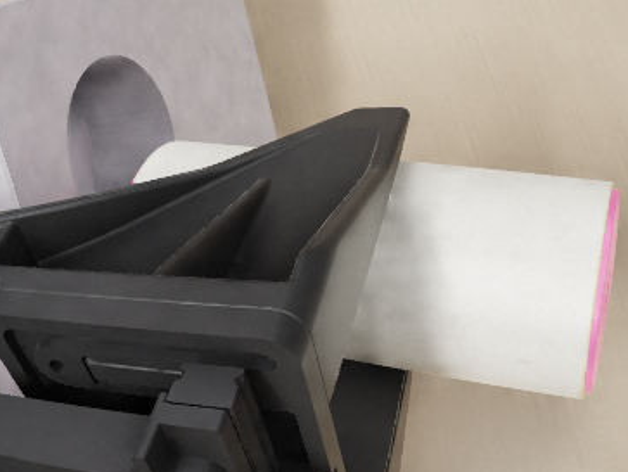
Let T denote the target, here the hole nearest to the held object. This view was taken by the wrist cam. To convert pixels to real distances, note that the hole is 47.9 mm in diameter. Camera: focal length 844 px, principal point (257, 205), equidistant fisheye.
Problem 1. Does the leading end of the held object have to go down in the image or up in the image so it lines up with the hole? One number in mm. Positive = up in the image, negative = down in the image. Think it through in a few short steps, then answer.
Leading end at (167, 230), hole at (126, 147)
Gap along the axis ≈ 15.8 mm
Pushed straight in, it lands at (114, 234)
Its miss has a component of 85.8 px down in the image
Scale that way ≈ 3.98 px/mm
Offset = 85.8 / 3.98 = 21.6 mm
=> 21.6
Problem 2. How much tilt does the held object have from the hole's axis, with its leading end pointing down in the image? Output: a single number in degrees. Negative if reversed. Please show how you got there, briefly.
Leading end at (167, 230)
50 mm back along its center line: (367, 259)
If it were straight, that would be at (367, 216)
The difference has a component of 42.7 px down in the image
At about 4.71 px/mm, that's 42.7 / 4.71 = 9.1 mm
Its tail end leans asin(9.1 / 50) = 10° that way, so its leading end points up in the image
=> -10
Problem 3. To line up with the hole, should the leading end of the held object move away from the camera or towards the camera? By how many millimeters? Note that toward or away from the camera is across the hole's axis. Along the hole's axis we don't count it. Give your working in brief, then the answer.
Leading end at (167, 230), hole at (126, 147)
Gap along the axis ≈ 15.8 mm
Pushed straight in, it lands at (114, 234)
Its miss has a component of 20.8 px towards the camera
Scale that way ≈ 2.32 px/mm
Offset = 20.8 / 2.32 = 9.0 mm
=> 9.0 mm away
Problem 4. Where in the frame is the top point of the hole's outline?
(118, 55)
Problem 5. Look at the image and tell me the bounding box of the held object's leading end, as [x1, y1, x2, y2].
[114, 140, 212, 319]
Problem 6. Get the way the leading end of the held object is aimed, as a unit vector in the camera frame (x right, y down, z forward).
[-0.89, -0.11, 0.44]
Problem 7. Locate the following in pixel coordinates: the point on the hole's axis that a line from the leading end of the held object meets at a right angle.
(178, 140)
